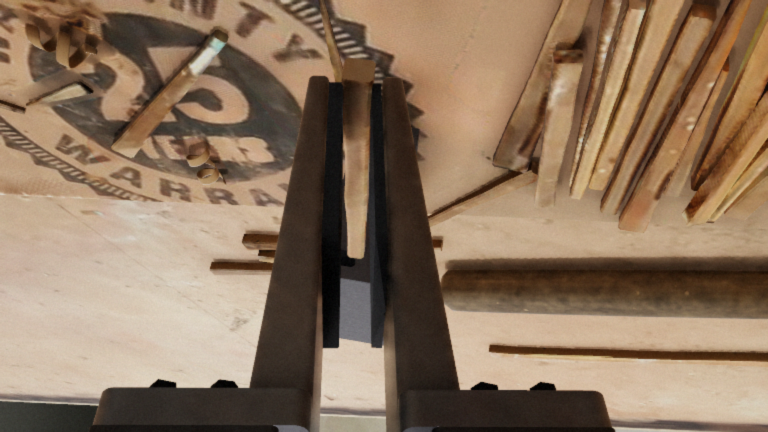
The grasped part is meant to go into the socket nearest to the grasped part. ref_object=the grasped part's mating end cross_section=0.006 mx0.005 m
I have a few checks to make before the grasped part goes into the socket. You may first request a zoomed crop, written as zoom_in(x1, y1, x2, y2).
zoom_in(280, 180, 430, 330)
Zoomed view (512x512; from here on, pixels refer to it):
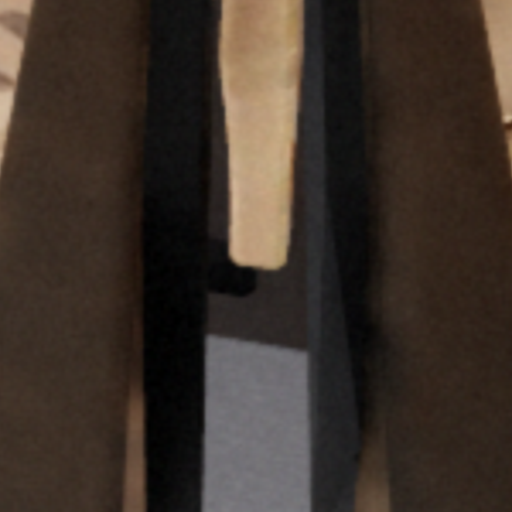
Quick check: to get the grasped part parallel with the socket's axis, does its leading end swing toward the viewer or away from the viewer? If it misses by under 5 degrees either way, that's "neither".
neither
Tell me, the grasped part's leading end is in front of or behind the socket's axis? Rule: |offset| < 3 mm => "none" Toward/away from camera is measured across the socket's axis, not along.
In front
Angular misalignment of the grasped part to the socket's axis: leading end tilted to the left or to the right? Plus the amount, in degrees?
Left, 1 degree
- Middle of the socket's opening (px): (224, 267)
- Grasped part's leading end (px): (260, 244)
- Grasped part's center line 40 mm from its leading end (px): (262, 24)
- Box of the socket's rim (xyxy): [187, 237, 262, 296]
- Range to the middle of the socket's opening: 28.6 cm
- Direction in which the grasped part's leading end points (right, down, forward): [-0.03, 0.46, 0.89]
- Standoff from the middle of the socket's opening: 20.7 mm
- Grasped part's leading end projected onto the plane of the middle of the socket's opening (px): (261, 338)
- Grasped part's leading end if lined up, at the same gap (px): (221, 169)
